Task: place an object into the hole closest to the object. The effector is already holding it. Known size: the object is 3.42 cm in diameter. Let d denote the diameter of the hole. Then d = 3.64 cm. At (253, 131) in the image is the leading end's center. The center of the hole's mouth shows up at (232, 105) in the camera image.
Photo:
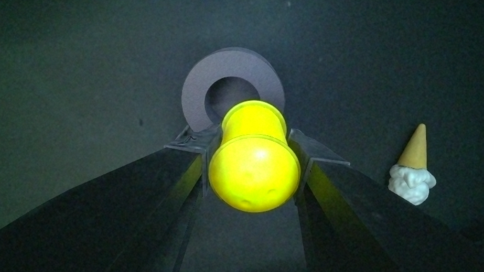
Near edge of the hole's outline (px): (235, 76)
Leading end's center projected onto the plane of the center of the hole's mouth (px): (253, 113)
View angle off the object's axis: 23.3°
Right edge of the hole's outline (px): (260, 108)
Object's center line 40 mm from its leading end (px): (254, 175)
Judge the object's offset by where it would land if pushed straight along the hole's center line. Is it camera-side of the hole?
No.
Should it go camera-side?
Yes.
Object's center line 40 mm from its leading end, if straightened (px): (254, 175)
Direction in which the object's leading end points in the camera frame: [0.04, -0.41, 0.91]
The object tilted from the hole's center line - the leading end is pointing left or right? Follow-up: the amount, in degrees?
Right, 0.3°
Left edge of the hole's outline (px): (204, 102)
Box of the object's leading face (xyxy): [221, 100, 286, 159]
